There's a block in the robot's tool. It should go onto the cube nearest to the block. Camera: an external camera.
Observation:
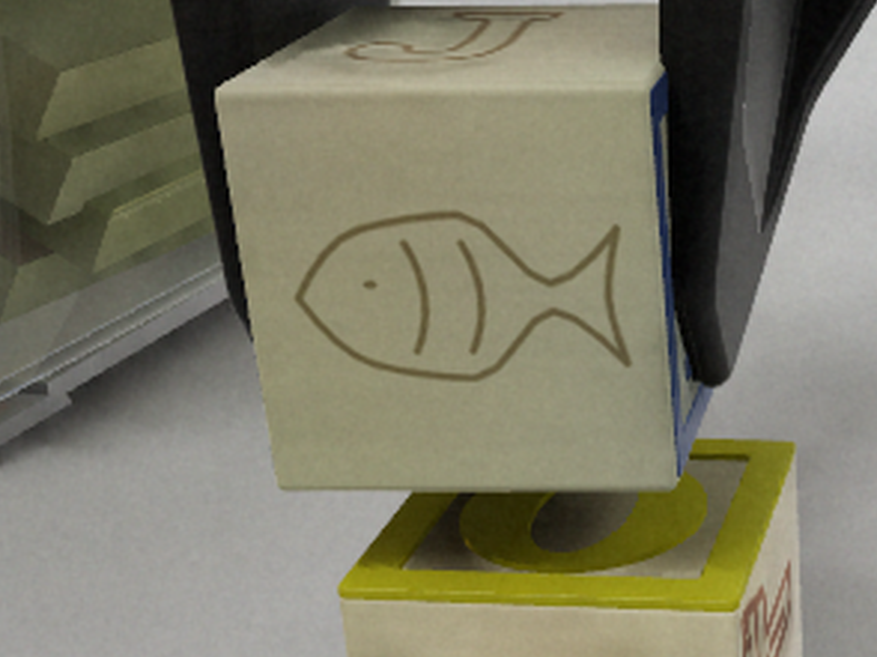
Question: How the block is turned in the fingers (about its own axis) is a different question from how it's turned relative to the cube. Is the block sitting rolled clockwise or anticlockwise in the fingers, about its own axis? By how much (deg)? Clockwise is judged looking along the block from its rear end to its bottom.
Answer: 0.2° clockwise
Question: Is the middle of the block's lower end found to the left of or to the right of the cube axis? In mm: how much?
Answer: 4.1 mm left
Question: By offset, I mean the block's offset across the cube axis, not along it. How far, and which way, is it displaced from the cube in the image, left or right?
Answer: 4.1 mm left
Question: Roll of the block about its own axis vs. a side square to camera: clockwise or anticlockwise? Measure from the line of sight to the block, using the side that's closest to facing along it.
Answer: clockwise
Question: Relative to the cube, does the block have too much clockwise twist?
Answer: No.
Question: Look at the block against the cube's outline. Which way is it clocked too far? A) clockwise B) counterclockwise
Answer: B
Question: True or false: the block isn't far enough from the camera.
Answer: False
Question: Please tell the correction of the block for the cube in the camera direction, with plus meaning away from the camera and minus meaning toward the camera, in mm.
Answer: -3.0 mm
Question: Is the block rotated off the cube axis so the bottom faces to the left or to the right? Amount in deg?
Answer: 0.9° right
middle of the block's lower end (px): (523, 415)
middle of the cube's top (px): (584, 507)
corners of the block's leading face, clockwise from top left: (394, 350), (733, 349), (679, 494), (273, 494)
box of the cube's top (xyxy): [331, 429, 798, 602]
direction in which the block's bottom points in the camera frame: [0.02, 0.93, 0.37]
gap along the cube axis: 6.9 mm
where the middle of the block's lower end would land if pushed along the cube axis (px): (530, 496)
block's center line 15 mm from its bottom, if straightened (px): (507, 230)
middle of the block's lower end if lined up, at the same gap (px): (578, 426)
